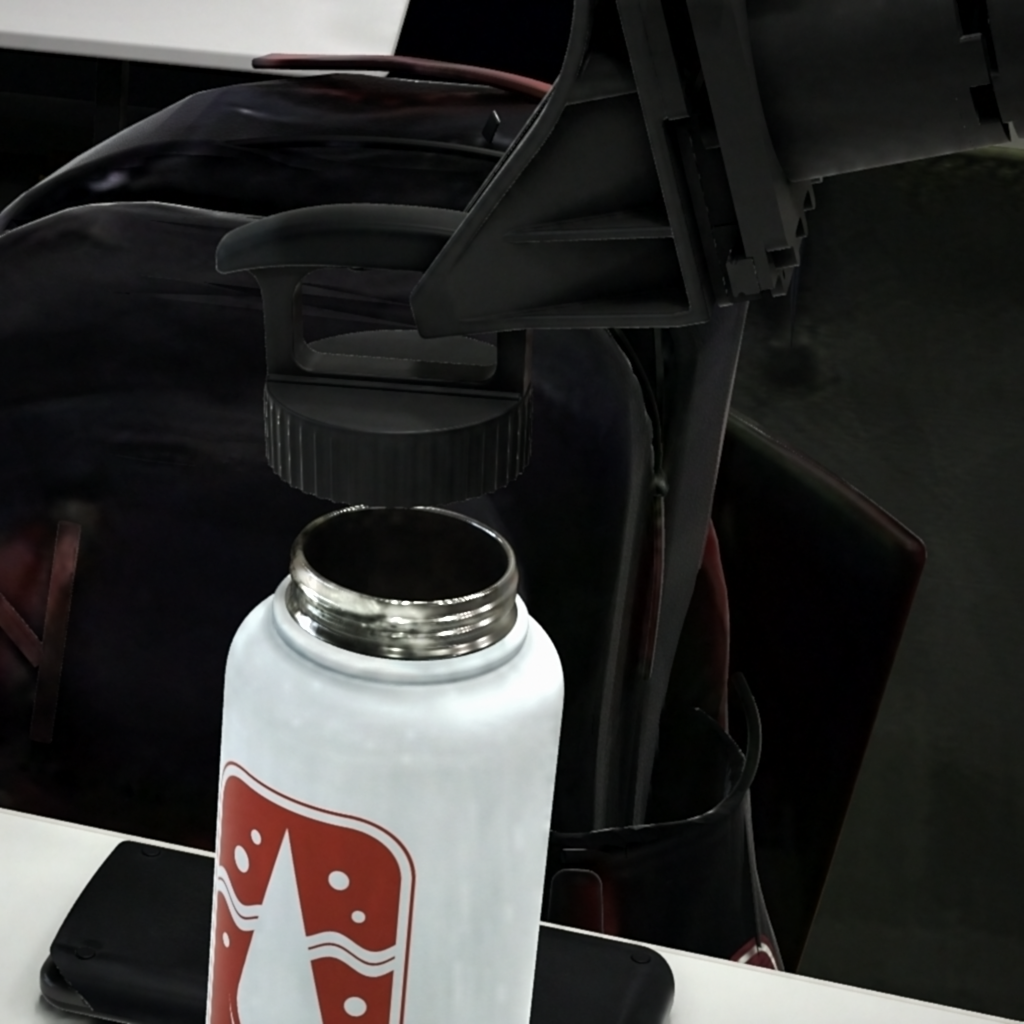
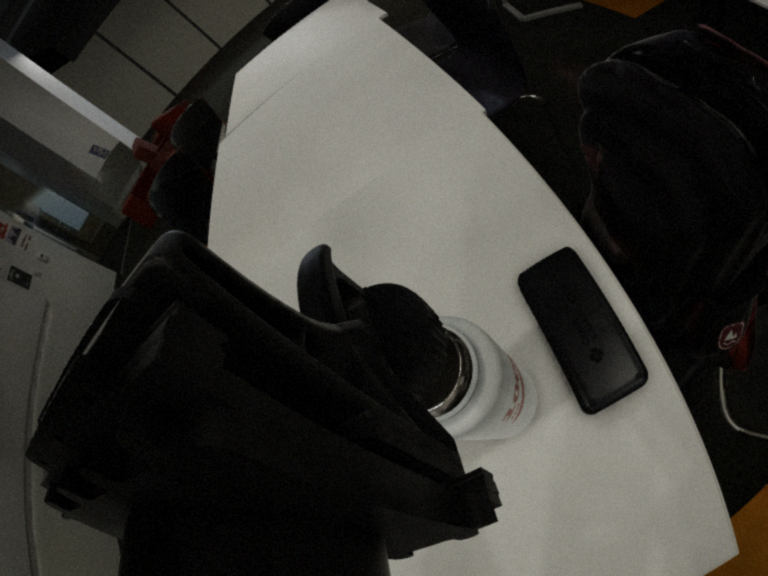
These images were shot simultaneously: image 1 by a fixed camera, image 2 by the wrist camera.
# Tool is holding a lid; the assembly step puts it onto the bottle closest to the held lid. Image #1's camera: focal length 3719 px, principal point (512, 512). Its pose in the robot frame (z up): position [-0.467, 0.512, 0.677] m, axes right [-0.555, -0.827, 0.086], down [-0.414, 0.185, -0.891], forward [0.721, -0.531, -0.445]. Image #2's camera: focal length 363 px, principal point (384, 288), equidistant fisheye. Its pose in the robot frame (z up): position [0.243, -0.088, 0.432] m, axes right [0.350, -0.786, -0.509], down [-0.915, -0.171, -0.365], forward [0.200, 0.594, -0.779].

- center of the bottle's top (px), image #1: (405, 551)
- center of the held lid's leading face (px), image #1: (398, 454)
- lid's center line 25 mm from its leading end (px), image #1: (398, 365)
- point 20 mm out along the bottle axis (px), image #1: (411, 483)
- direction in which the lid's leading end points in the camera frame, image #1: [-0.01, 0.91, 0.42]
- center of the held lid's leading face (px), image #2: (391, 353)
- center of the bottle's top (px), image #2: (417, 367)
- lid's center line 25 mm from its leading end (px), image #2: (366, 339)
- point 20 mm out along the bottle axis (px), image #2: (402, 361)
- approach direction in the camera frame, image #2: [0.51, 0.37, 0.78]
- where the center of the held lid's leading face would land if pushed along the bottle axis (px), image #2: (413, 363)
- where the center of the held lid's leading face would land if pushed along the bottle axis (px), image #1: (390, 551)
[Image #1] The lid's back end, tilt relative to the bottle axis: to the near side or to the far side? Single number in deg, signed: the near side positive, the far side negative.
-2
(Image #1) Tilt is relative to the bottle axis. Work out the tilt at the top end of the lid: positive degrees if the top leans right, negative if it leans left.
-4°
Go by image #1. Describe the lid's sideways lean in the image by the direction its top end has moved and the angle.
Left, 4°
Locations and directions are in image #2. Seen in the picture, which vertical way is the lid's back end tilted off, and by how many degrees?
Up, 4°
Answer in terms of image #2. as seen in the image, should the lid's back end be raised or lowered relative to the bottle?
it should be lowered.
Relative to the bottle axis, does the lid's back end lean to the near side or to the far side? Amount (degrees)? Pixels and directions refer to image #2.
3° to the far side
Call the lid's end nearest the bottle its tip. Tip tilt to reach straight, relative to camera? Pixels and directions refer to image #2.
3° away from the camera.
